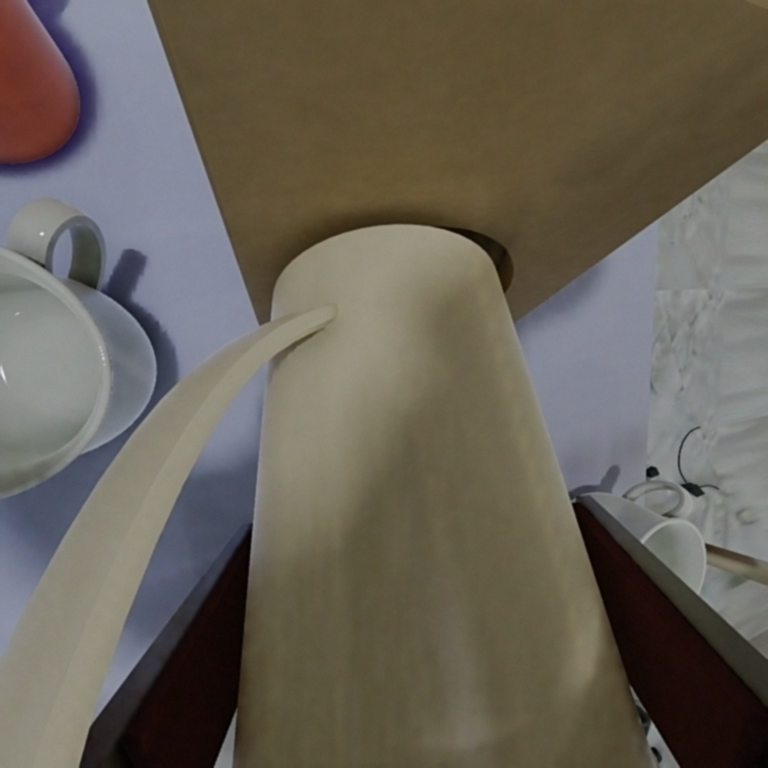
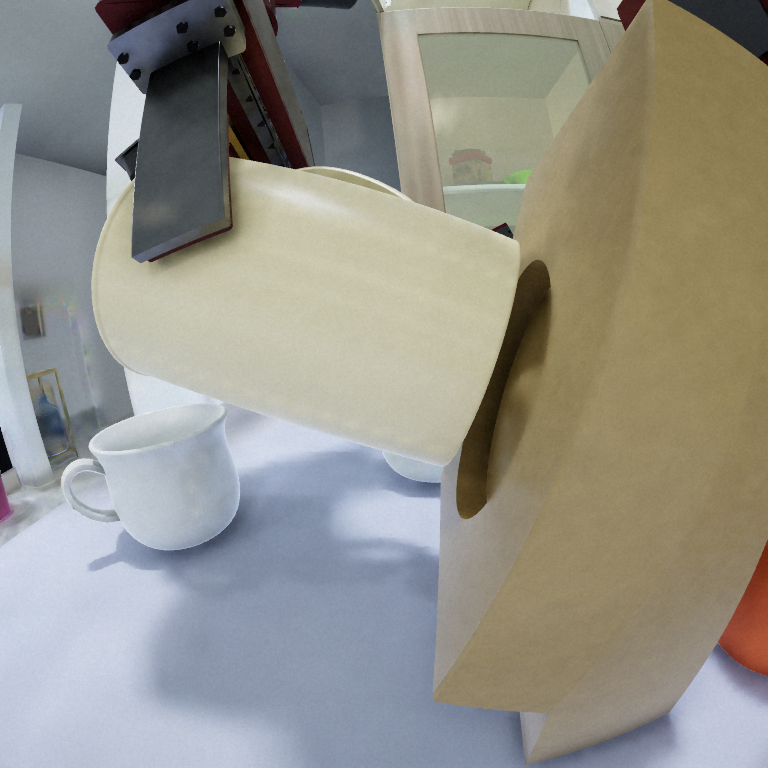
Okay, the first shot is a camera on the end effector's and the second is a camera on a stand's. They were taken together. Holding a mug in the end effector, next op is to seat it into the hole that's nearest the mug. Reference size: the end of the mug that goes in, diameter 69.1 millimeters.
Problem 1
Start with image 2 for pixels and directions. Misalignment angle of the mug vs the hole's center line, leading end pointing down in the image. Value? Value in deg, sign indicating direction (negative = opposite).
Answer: +2.2

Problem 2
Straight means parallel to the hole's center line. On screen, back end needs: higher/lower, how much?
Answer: Lower, 2.2°

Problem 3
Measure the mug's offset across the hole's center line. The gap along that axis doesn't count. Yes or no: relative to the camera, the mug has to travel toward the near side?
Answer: Yes

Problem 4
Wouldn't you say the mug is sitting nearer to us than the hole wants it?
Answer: No

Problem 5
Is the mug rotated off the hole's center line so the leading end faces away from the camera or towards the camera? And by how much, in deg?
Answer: Towards, 1.1 degrees

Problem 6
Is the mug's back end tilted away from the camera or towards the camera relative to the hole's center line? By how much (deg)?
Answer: Away, 1.1 degrees

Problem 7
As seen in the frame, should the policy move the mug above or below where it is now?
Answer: Below
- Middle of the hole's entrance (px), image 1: (407, 301)
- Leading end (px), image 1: (385, 306)
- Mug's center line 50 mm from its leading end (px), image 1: (403, 467)
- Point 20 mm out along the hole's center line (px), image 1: (415, 354)
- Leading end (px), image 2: (479, 353)
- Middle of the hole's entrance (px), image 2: (497, 387)
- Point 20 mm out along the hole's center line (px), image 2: (425, 366)
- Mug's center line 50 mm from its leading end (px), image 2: (319, 302)
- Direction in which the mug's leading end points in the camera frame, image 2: [0.94, 0.32, -0.10]
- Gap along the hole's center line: 5.9 mm
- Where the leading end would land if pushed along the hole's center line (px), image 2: (498, 359)
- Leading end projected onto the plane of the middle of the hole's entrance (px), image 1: (383, 290)

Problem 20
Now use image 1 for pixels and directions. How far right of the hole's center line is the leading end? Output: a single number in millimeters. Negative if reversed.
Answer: -7.4

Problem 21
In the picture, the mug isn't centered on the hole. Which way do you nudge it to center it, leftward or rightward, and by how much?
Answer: Rightward, 7.4 mm

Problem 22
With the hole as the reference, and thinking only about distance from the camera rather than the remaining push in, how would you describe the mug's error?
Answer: Closer to the camera than the target

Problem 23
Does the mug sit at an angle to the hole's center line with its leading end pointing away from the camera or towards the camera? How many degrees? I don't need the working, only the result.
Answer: Away, 2.4 degrees

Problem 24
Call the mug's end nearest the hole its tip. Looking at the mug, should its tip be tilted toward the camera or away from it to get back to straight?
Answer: toward
